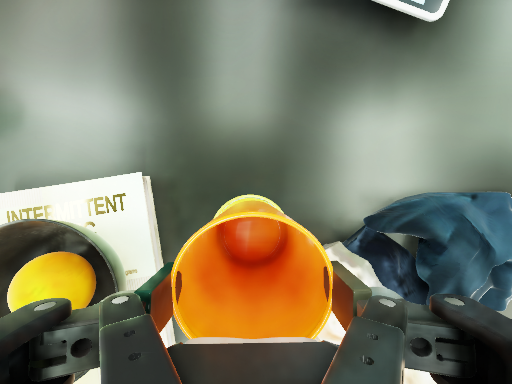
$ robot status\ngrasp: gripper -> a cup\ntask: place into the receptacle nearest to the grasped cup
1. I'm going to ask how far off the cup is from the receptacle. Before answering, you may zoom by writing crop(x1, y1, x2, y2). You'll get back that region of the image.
crop(150, 140, 330, 320)
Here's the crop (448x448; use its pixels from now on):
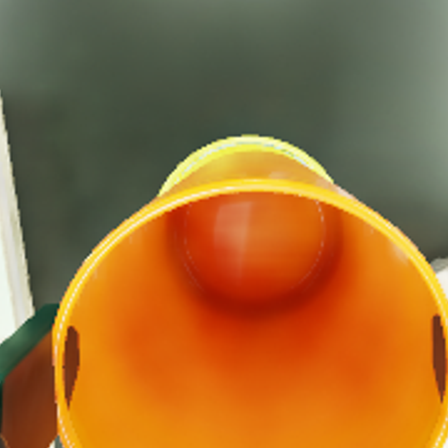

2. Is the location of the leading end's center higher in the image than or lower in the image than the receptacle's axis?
Higher

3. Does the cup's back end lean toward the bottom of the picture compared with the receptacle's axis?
Yes

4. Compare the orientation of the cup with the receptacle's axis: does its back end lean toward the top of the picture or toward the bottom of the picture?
Down

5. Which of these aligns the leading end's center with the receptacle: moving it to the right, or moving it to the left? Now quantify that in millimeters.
0.9 mm left
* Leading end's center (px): [253, 232]
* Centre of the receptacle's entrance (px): [249, 235]
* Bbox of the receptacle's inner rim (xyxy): [156, 142, 342, 329]
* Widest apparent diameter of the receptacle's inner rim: 189 px
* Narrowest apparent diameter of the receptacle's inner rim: 186 px
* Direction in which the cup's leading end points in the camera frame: [-0.02, -0.16, 0.99]
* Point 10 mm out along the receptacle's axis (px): [249, 240]
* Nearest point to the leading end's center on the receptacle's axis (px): [251, 255]
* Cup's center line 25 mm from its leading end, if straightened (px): [255, 246]
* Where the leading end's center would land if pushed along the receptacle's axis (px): [251, 217]
